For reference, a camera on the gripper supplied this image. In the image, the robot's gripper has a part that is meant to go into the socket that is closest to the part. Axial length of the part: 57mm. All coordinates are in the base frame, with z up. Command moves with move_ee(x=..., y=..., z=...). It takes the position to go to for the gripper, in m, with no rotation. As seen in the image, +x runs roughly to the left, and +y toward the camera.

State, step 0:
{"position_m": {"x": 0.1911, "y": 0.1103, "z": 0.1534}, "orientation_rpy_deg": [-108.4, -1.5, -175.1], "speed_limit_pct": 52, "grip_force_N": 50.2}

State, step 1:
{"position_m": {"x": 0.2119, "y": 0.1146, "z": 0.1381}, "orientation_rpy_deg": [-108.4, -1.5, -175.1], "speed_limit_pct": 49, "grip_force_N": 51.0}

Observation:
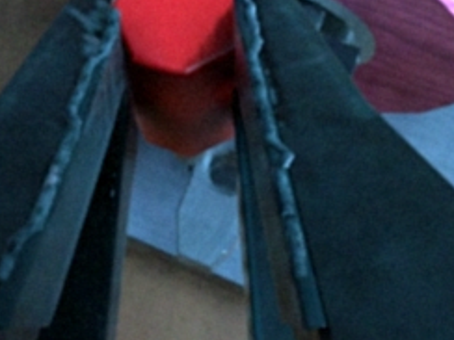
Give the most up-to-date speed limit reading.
49%
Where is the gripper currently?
{"x": 0.2119, "y": 0.1146, "z": 0.1381}
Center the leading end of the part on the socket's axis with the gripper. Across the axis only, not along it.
move_ee(x=0.2056, y=0.1138, z=0.1381)
